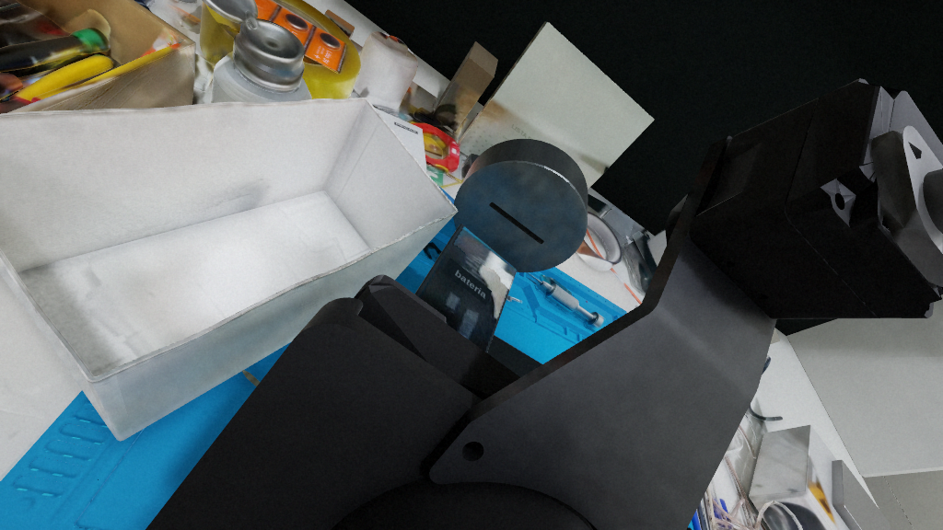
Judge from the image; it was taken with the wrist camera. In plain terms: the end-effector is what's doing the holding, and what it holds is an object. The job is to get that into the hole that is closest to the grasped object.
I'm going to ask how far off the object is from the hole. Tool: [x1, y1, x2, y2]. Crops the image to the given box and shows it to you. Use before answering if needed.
[380, 130, 630, 380]
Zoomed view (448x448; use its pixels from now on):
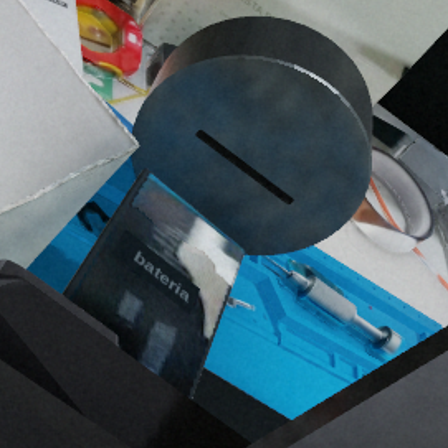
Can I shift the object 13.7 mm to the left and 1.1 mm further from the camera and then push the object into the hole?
Not yet. That move goes the wrong way. Tilt the object's tail end 5° to the right, pivoting on its leading end. Move the object 13.7 mm to the right and 1.1 mm further from the camera. Then slide it straight in.
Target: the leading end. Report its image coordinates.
(194, 211)
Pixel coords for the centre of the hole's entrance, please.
(245, 168)
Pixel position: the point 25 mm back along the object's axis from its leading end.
(173, 254)
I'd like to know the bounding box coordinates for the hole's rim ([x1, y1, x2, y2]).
[194, 128, 295, 205]
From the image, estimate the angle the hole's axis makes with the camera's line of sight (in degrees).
36
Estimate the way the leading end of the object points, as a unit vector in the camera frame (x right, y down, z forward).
[0.32, -0.61, 0.73]
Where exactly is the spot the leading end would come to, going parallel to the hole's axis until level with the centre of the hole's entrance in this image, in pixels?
(212, 156)
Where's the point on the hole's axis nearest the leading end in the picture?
(231, 223)
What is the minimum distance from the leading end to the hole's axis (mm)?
13.7
